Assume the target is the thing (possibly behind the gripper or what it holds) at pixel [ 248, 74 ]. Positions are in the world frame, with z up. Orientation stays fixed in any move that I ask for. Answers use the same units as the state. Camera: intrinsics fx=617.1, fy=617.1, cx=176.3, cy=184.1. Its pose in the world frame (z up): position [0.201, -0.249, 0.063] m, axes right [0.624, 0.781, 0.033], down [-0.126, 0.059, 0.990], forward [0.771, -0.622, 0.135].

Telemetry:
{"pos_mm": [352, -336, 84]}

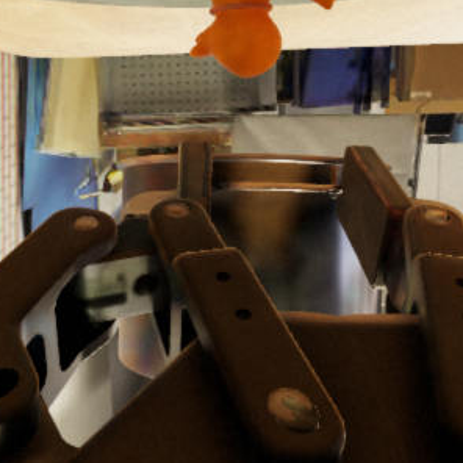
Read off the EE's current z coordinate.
84
